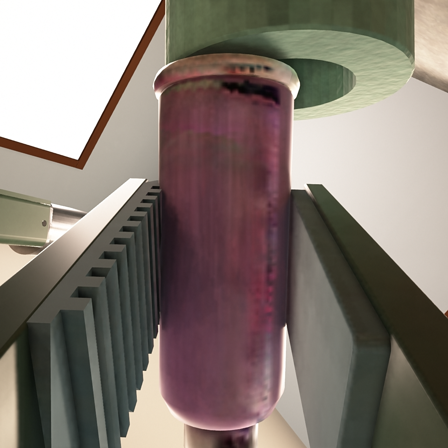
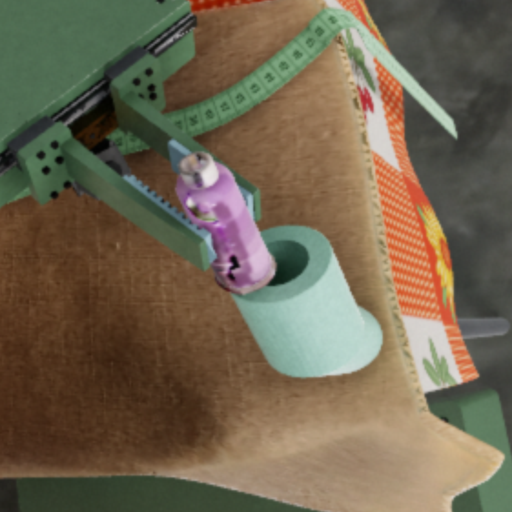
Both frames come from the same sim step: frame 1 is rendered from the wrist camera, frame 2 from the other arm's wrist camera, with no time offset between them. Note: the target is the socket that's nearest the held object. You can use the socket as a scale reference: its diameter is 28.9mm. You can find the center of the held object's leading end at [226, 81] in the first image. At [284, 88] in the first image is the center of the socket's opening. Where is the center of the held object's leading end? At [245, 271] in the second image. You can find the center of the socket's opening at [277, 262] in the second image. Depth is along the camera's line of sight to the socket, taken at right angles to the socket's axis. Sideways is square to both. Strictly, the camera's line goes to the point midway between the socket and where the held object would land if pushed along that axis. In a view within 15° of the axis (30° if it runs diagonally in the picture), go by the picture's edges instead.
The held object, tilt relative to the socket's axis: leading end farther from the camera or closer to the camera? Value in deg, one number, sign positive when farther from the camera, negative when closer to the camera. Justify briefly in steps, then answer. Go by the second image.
Leading end at [245, 271]
50 mm back along its center line: [212, 195]
If it were straight, that would be at [207, 193]
The difference has a component of 3.0 px closer to the camera
At about 1.48 px/mm, that's 3.0 / 1.48 = 2.0 mm
Its rear end leans asin(2.0 / 50) = 2° that way, so its leading end points farther from the camera
Final answer: 2

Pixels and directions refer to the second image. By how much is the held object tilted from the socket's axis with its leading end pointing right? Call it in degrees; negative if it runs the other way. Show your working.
Leading end at [245, 271]
50 mm back along its center line: [212, 195]
If it were straight, that would be at [207, 193]
The difference has a component of 3.7 px right
At about 2.43 px/mm, that's 3.7 / 2.43 = 1.5 mm
Its rear end leans asin(1.5 / 50) = 2° that way, so its leading end points left
Final answer: -2

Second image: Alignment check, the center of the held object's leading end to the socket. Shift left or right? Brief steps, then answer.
Leading end at [245, 271], socket at [277, 262]
Gap along the axis ≈ 1.4 mm
Pushed straight in, it lands at [246, 273]
Its miss has a component of 32.3 px left
Scale that way ≈ 2.28 px/mm
Offset = 32.3 / 2.28 = 14.2 mm
Final answer: Right
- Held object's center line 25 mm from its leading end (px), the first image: [226, 213]
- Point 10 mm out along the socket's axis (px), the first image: [284, 136]
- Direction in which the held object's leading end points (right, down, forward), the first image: [0.00, -1.00, -0.03]
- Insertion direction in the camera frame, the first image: [0.00, -1.00, 0.02]
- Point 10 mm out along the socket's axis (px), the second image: [270, 248]
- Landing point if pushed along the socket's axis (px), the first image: [226, 74]
